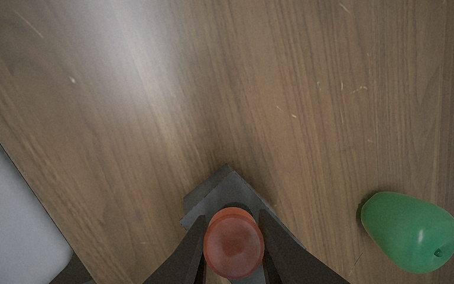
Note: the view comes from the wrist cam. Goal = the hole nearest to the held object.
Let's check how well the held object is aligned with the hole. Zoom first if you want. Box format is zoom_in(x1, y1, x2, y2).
zoom_in(190, 160, 290, 260)
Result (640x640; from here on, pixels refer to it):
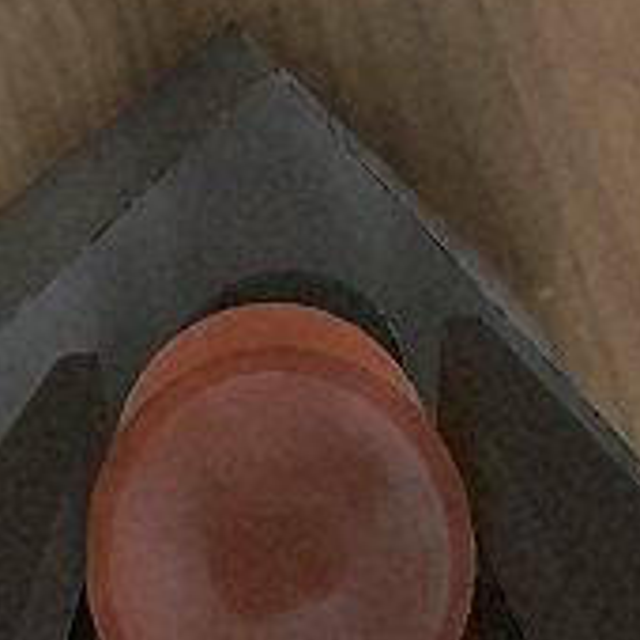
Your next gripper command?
Move the held object 3 mm to the right. Then slide it straight in.
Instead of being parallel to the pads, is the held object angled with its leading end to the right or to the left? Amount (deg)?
0 degrees
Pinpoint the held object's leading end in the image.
(273, 470)
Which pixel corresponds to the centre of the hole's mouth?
(288, 406)
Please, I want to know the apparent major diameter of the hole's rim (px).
279 px
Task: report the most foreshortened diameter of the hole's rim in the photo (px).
262 px
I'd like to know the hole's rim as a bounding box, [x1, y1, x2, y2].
[157, 270, 420, 549]
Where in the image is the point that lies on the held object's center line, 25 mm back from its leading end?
(279, 555)
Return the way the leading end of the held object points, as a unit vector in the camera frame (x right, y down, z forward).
[0.01, 0.18, 0.98]
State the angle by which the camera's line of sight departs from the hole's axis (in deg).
9 degrees
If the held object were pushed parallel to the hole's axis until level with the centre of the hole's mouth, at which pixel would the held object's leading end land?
(264, 407)
